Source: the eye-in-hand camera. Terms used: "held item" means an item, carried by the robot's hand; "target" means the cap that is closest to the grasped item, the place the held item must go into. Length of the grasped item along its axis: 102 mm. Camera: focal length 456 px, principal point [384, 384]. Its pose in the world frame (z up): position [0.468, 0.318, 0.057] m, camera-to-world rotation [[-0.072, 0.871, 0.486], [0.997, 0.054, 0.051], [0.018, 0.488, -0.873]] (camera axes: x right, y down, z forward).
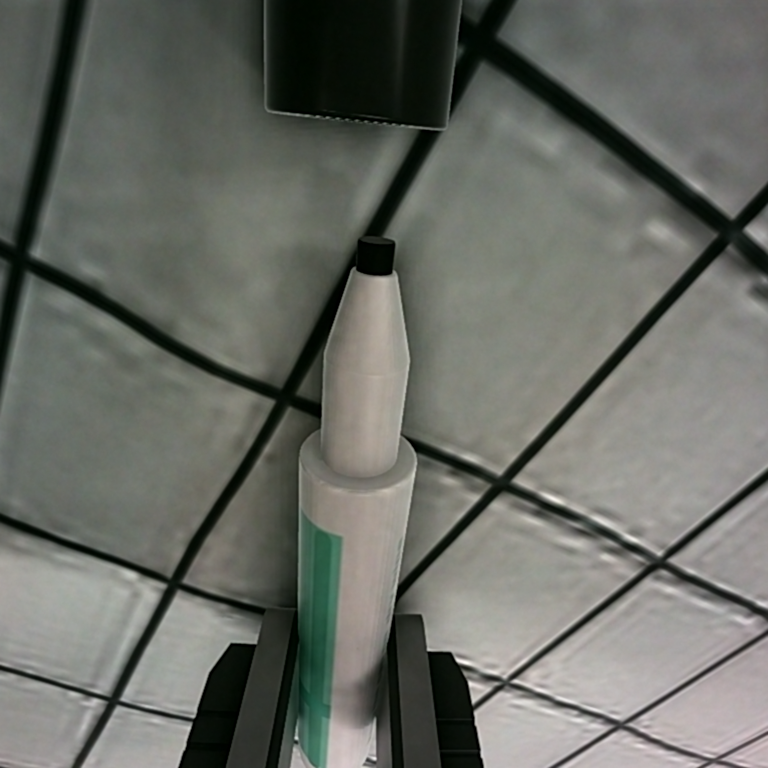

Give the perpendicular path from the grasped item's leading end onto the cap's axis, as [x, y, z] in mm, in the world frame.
[-0.1, -2.6, 1.7]

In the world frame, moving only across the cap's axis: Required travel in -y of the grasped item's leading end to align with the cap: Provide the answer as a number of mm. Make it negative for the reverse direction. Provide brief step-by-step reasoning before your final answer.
Move right ≈ -2.6 mm, along [0.02, 1.00, -0.01]
Move away from the camera ≈ -1.7 mm, along [0.00, -0.01, -1.00]
y: -2.6 × 1.0 + -1.7 × -0.01 = -2.6 mm
Answer: +2.6

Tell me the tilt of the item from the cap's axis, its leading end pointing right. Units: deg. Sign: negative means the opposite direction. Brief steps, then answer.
Leading end at [376, 240]
50 mm back along its center line: [348, 571]
If it were straight, that would be at [350, 567]
The difference has a component of 1.0 px left
At about 6.44 px/mm, that's 1.0 / 6.44 = 0.2 mm
Its back end leans asin(0.2 / 50) = 0° that way
Answer: 0

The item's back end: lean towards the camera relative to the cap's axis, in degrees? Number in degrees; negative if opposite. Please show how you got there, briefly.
If it were straight, the item would be seen about 102° from end-on
It's seen about 101° from end-on
Its back end leans 102 - 101 = 1° towards the camera, so its leading end points away from the camera
Answer: +1

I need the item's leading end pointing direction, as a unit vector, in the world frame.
[-1.00, 0.02, -0.01]

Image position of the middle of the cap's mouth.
[357, 121]

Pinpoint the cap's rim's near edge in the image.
[355, 120]

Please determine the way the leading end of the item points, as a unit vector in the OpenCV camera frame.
[0.09, -0.88, -0.47]

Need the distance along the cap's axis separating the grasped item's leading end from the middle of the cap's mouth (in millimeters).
10.4 mm

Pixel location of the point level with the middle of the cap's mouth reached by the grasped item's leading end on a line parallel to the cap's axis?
[386, 124]
